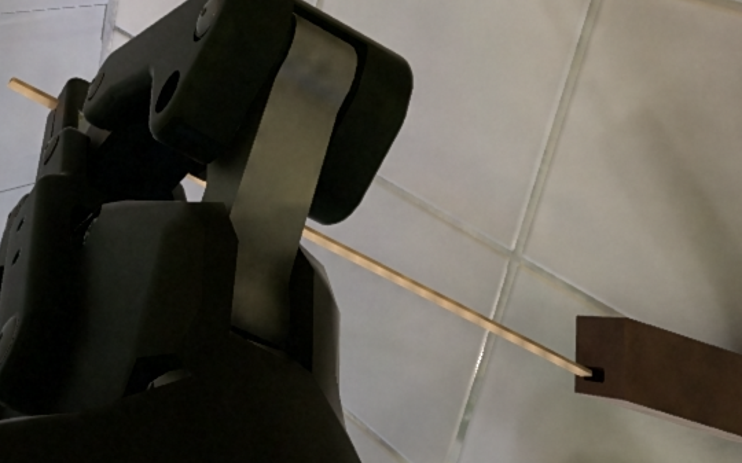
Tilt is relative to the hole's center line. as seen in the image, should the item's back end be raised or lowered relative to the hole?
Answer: it should be lowered.
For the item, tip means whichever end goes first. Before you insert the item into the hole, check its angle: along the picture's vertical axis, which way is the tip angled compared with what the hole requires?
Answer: Down
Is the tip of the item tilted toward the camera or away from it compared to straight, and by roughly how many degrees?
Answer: Away from the camera, 5.0°
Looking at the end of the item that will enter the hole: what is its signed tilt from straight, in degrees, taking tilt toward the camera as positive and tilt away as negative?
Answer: -5.0°
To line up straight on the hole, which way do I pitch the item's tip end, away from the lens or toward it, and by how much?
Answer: Toward the lens, 5.0°
